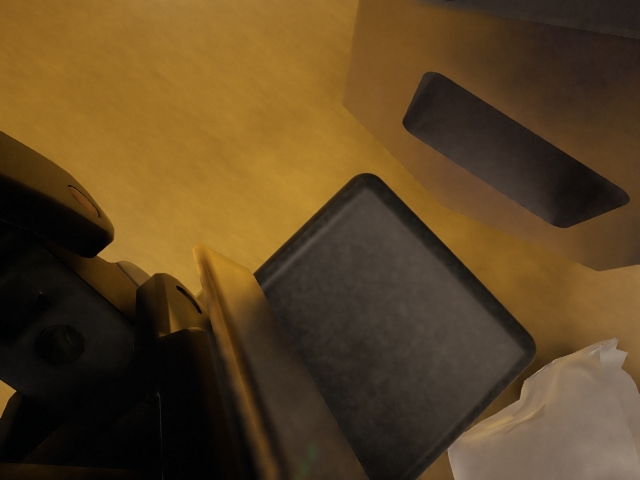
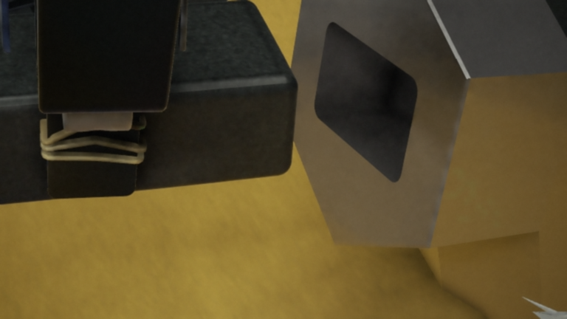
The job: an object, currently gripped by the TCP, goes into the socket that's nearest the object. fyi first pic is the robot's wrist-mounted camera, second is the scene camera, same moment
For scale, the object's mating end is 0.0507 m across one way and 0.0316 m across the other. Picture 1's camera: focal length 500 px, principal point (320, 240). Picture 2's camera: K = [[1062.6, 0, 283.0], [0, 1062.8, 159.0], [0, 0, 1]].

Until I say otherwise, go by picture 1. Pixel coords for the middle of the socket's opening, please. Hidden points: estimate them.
(501, 157)
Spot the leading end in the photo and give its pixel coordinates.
(439, 255)
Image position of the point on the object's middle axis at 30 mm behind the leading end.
(341, 352)
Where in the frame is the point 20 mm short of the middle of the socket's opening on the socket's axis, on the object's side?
(458, 225)
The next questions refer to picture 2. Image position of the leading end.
(274, 83)
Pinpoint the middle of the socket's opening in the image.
(361, 99)
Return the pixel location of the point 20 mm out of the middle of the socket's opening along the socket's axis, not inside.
(304, 103)
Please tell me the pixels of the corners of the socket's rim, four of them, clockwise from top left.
(328, 18), (420, 83), (398, 187), (312, 113)
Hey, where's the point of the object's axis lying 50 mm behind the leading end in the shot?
(98, 97)
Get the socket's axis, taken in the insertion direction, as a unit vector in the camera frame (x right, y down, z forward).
[0.88, -0.09, 0.47]
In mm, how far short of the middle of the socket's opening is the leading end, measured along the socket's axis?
30.3 mm
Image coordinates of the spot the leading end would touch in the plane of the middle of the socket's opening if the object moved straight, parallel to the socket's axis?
(364, 78)
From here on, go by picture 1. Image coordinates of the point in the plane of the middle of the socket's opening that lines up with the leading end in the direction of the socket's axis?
(509, 146)
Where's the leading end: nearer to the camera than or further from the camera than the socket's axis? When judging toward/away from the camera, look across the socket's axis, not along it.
nearer
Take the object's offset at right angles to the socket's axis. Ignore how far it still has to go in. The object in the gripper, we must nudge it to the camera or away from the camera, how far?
Away from the camera, 6.5 mm.
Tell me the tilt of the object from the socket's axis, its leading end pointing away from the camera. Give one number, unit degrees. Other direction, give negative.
-5
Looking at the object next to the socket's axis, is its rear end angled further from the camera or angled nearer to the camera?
further
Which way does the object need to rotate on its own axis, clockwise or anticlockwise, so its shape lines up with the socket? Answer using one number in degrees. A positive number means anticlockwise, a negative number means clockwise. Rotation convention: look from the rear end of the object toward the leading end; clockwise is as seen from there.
7
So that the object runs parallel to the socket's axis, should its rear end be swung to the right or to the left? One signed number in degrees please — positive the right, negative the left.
13
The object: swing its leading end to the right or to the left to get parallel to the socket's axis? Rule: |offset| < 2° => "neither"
left
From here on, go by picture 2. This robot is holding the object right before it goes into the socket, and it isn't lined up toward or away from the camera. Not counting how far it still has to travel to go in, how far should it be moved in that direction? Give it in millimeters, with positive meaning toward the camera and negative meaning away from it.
-1.9 mm
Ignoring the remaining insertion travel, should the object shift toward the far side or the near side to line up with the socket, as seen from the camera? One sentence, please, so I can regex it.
It should shift toward the far side.
